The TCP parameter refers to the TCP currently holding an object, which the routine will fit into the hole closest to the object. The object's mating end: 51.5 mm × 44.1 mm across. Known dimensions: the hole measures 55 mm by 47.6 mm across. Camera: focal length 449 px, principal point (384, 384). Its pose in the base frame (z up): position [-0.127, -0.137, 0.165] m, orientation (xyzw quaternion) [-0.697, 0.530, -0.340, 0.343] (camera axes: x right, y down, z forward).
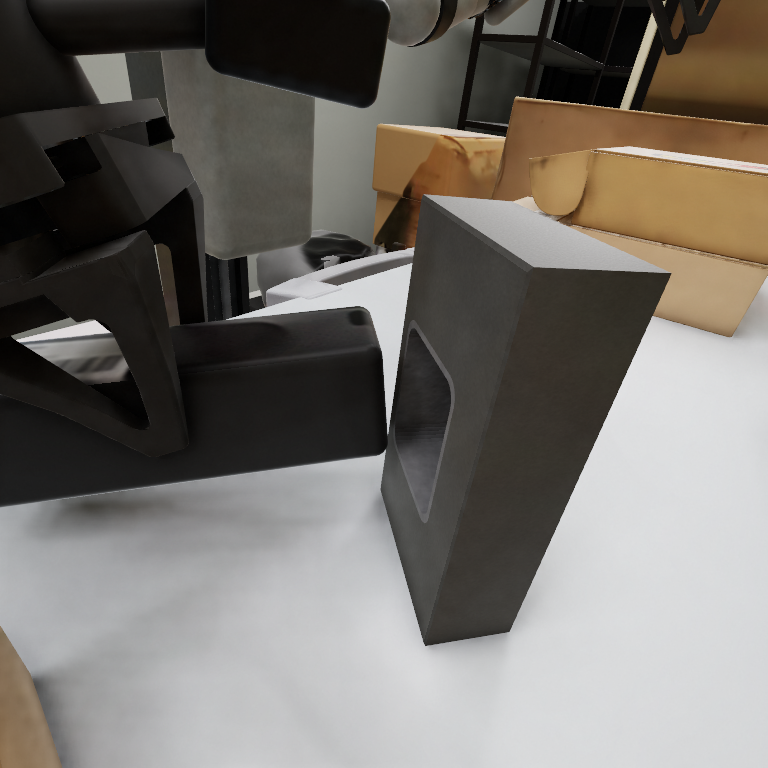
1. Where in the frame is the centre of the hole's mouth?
(417, 419)
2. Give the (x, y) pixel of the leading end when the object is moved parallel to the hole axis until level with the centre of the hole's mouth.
(397, 377)
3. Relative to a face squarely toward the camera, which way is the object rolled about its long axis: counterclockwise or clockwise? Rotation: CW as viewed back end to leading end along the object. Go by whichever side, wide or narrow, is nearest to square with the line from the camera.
Clockwise
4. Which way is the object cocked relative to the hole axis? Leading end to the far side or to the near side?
Near side
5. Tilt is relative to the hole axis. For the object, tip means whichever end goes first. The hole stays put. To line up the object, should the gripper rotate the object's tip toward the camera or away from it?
Rotate the tip 8° away from the camera.
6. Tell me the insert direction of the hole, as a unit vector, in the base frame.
[0.41, -0.91, 0.00]
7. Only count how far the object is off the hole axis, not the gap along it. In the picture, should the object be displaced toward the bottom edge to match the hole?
Yes
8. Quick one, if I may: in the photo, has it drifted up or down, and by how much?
Up, 16.3 mm
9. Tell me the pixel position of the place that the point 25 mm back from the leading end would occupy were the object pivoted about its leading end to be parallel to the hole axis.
(318, 379)
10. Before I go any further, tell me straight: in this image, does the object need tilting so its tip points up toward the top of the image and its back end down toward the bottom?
No
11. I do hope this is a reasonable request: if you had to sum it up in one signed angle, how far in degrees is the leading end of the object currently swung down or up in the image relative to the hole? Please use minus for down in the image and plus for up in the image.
+6°
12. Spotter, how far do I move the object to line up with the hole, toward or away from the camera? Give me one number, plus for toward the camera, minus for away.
+25.8 mm
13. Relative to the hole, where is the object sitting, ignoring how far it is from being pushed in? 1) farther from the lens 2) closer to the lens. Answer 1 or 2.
1
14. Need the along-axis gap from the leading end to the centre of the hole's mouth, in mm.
7.9
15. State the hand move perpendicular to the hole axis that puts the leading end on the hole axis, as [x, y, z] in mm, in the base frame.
[-27.8, -12.4, 1.5]
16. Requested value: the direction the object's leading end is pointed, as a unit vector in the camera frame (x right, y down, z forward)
[0.99, -0.12, 0.10]
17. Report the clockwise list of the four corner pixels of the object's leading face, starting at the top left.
(369, 305), (383, 350), (389, 454), (375, 398)
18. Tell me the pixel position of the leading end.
(379, 377)
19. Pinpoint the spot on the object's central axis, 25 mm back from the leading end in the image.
(318, 385)
